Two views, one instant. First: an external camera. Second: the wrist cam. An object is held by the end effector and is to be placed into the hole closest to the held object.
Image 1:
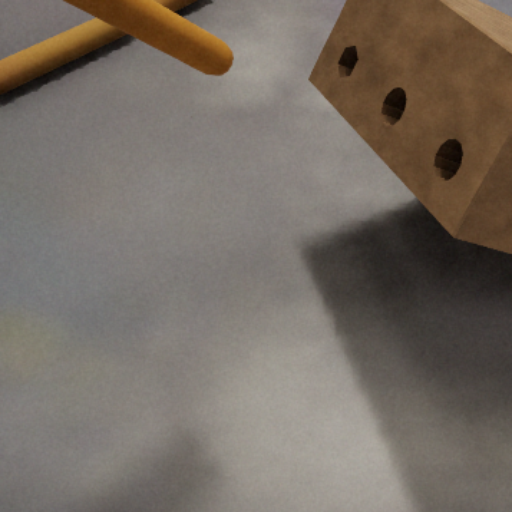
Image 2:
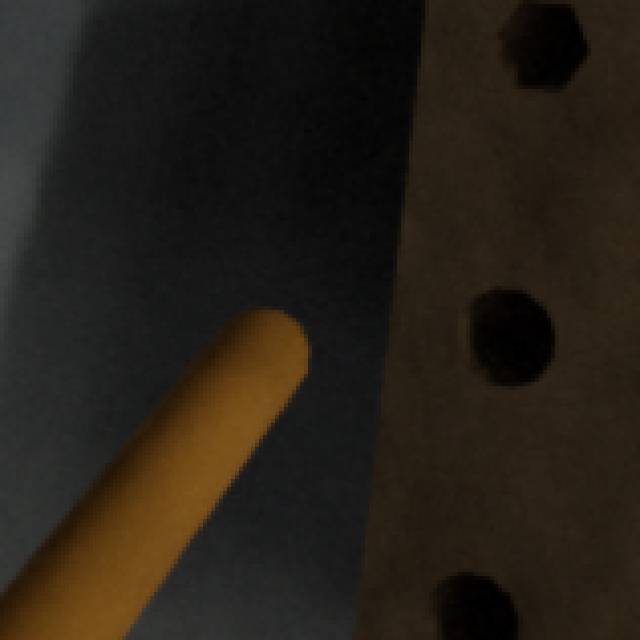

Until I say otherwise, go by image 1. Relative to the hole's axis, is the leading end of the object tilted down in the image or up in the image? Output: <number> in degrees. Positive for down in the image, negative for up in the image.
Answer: 7
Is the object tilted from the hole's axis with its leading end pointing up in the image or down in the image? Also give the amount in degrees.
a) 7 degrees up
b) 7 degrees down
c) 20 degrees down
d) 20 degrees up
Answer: b
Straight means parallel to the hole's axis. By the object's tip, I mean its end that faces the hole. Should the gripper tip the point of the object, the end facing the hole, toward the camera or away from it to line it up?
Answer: Toward the camera
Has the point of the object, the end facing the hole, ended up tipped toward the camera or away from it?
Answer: Away from it
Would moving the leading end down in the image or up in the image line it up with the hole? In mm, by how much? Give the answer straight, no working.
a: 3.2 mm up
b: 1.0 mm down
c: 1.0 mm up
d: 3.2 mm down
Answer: a
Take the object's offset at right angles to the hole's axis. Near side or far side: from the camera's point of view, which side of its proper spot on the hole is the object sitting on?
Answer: Far side
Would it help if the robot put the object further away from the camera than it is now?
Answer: No
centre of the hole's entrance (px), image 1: [393, 106]
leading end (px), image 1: [222, 61]
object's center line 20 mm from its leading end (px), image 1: [133, 13]
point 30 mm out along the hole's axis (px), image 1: [260, 56]
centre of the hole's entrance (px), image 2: [506, 338]
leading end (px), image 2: [269, 344]
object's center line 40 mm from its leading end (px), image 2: [79, 594]
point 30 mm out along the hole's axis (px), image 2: [348, 383]
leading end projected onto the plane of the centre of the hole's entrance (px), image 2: [461, 297]
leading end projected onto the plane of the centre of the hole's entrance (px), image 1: [379, 118]
